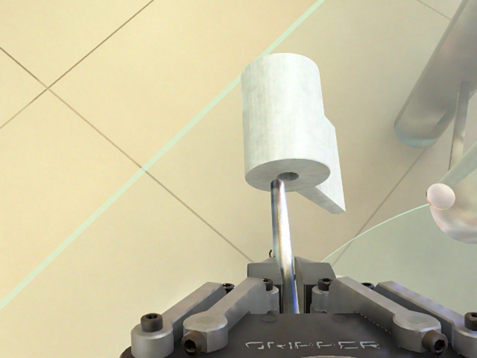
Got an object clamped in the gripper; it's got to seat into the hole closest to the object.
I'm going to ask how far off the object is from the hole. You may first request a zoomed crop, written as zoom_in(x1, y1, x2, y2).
zoom_in(200, 140, 320, 260)
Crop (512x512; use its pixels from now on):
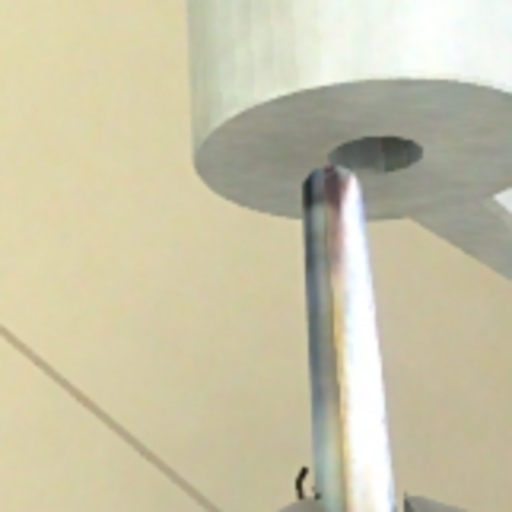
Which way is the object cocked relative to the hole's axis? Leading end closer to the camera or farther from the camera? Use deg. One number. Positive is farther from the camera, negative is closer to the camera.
0.0
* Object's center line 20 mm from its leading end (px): (342, 334)
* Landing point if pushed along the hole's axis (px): (326, 128)
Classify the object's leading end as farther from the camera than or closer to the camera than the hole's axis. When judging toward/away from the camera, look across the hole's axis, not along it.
Closer
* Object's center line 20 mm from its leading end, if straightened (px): (341, 334)
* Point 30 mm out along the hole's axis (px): (394, 392)
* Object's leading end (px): (329, 171)
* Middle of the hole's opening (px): (375, 155)
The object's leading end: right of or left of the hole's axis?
Left
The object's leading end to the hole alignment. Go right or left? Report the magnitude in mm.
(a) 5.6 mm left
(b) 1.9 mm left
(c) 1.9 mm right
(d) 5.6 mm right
d
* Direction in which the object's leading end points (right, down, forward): [-0.04, -0.92, 0.39]
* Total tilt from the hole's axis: 0.2 deg
